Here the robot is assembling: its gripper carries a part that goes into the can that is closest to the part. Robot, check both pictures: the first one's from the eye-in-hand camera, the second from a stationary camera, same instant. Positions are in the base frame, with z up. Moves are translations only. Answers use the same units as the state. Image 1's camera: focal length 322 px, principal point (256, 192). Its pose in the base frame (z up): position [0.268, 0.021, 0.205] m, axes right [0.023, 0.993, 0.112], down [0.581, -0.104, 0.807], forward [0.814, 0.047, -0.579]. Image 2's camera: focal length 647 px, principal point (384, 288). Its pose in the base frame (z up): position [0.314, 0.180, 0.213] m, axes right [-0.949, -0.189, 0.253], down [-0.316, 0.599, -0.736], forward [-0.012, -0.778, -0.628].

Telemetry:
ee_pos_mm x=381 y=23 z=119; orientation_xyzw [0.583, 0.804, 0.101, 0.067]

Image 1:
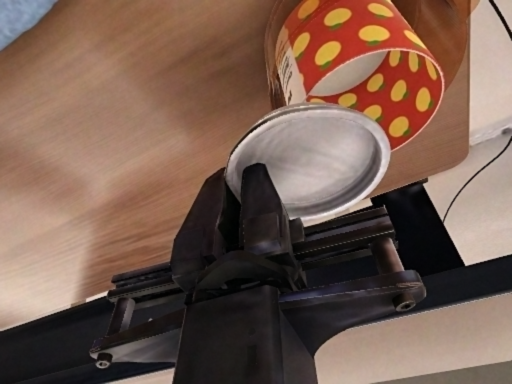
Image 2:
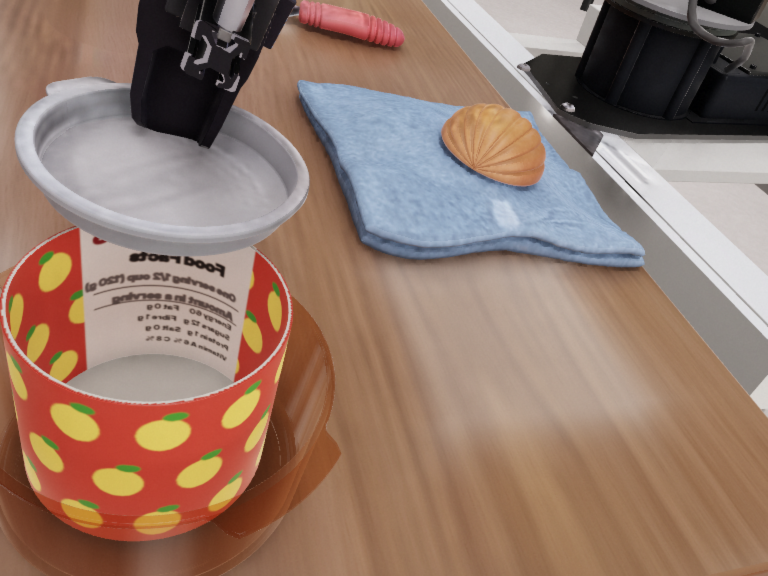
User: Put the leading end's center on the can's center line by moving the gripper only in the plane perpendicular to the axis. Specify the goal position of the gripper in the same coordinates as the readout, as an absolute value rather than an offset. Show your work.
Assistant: Now at x=381 y=23 z=119
Move by x=-10 y=28 z=0
x: 381 - 10 = 371
y: 23 + 28 = 51
z: 119 + 0 = 119
Answer: x=371 y=51 z=119
